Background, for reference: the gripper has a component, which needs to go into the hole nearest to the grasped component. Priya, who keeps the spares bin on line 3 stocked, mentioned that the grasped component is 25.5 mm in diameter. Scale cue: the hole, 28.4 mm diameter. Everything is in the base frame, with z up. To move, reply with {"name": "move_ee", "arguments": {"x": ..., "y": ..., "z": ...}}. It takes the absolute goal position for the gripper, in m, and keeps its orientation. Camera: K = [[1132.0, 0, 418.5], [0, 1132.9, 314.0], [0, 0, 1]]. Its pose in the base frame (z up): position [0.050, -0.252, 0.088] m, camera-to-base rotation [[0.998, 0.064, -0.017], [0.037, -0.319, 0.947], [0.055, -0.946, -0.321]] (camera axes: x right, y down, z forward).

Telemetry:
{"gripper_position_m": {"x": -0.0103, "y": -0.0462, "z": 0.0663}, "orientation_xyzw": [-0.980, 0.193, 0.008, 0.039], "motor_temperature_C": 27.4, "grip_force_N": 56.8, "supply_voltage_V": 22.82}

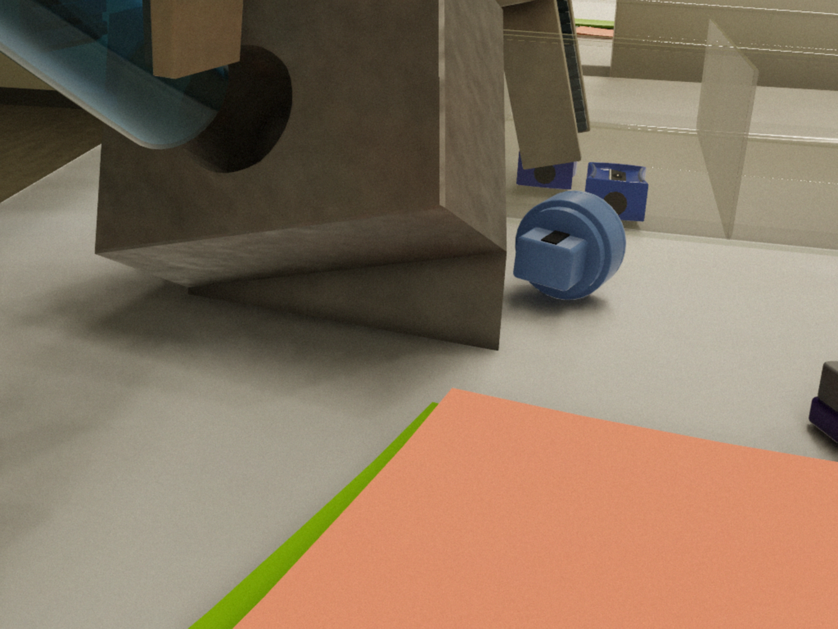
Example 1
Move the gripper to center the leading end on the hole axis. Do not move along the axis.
{"name": "move_ee", "arguments": {"x": -0.0107, "y": -0.0441, "z": 0.0697}}
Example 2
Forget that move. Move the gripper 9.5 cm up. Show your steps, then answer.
Now at {"x": -0.0103, "y": -0.0462, "z": 0.0663}
Move by {"x": 0.0000, "y": 0.0000, "z": 0.0950}
x: -0.0103 + 0.0000 = -0.0103
y: -0.0462 + 0.0000 = -0.0462
z: 0.0663 + 0.0950 = 0.1613
So: {"name": "move_ee", "arguments": {"x": -0.0103, "y": -0.0462, "z": 0.1613}}
